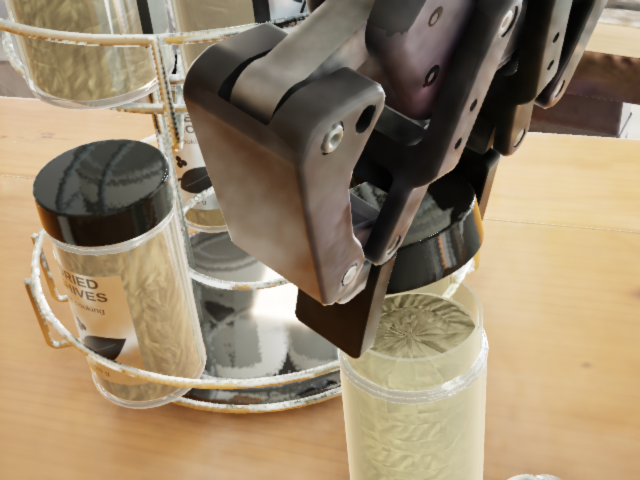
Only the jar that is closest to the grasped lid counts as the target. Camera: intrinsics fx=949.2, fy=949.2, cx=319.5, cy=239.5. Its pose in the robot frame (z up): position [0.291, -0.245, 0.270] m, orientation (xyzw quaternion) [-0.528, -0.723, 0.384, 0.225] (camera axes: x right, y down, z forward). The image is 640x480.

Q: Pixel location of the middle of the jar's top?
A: (411, 311)
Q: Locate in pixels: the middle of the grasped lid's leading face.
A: (401, 249)
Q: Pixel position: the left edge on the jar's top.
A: (339, 313)
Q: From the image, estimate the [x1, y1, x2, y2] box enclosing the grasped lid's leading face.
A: [321, 207, 484, 296]
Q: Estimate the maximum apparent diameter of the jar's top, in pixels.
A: 142 px
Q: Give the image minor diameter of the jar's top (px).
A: 94 px
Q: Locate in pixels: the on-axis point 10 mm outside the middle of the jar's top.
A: (410, 284)
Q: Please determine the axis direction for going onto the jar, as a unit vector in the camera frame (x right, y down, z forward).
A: [0.08, 0.79, 0.60]
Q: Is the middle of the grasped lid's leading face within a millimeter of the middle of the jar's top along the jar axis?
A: no
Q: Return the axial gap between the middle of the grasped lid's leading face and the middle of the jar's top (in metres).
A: 0.0219 m
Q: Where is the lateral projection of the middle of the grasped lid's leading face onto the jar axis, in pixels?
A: (409, 250)
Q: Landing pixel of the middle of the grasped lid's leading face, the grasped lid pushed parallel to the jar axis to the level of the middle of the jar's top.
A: (403, 310)
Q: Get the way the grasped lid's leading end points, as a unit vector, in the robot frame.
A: [0.09, 0.24, -0.97]
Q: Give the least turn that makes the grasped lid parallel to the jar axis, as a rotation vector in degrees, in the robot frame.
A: [-14, 5, 0]
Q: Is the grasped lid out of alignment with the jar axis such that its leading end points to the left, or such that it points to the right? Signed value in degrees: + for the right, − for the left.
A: +12
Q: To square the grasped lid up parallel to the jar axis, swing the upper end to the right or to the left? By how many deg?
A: right, 12 degrees
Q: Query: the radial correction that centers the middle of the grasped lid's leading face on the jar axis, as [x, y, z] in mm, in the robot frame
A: [-0.1, 2.2, 0.0]
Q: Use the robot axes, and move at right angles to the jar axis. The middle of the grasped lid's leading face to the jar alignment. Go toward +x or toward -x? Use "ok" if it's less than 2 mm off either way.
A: ok
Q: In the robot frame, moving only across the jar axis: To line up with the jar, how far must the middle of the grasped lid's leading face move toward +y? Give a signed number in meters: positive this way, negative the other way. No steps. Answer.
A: +0.0022
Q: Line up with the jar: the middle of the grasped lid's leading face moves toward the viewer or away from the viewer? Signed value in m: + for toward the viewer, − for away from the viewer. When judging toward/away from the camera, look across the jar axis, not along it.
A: +0.0006
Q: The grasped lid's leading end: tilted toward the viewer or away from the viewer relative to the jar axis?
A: toward
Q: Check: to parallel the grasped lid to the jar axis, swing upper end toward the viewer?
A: yes
